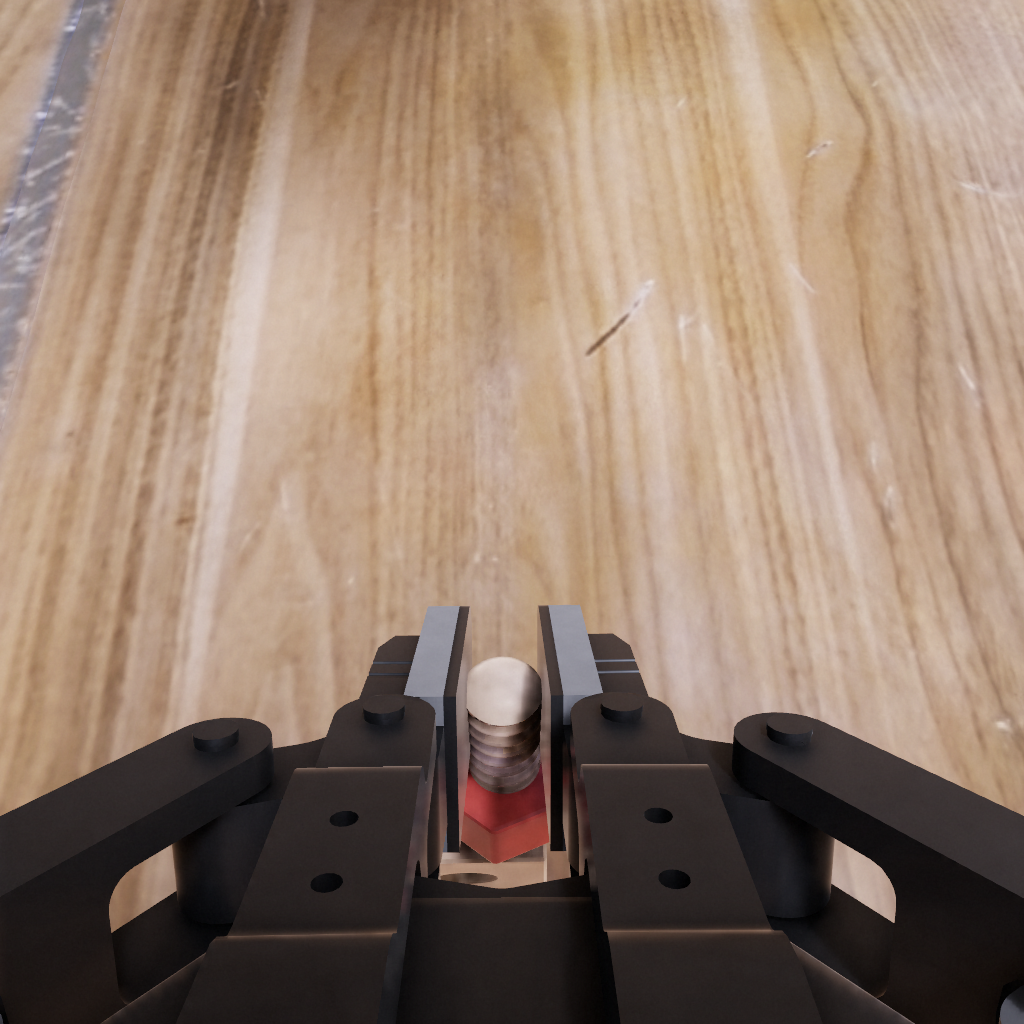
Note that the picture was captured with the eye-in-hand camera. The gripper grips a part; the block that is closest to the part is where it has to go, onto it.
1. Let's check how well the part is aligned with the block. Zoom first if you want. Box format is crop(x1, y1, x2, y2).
crop(320, 604, 740, 1024)
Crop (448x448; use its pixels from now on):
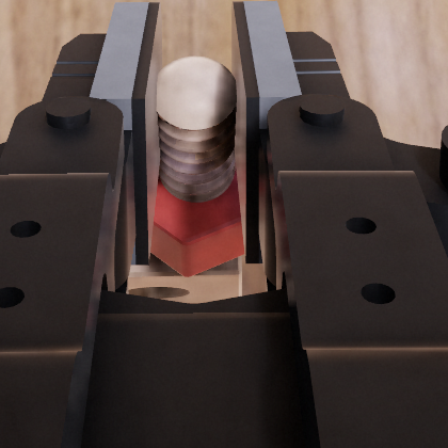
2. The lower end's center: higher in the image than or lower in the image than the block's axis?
lower
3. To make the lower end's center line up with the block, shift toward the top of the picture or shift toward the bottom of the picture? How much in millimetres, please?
4.5 mm up
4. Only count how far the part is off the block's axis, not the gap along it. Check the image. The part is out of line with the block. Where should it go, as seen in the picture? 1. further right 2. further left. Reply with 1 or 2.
2
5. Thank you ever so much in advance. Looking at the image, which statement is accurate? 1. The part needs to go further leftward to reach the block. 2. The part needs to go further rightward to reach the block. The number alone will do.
1
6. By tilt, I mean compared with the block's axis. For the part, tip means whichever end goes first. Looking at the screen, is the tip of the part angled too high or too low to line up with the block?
Too low
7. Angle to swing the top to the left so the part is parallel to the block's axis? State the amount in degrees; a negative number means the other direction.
+1
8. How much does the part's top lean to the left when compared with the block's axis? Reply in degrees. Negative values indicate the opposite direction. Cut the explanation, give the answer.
-1
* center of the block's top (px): (151, 183)
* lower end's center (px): (196, 204)
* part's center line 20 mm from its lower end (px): (195, 140)
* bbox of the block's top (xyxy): [57, 96, 243, 278]
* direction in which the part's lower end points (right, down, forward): [0.00, 0.69, 0.72]
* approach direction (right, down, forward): [0.02, 0.50, 0.87]
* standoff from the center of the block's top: 4.2 mm
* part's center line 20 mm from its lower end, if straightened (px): (192, 170)
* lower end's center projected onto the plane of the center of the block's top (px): (197, 210)
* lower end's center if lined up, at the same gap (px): (149, 177)
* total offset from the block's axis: 9.0 mm
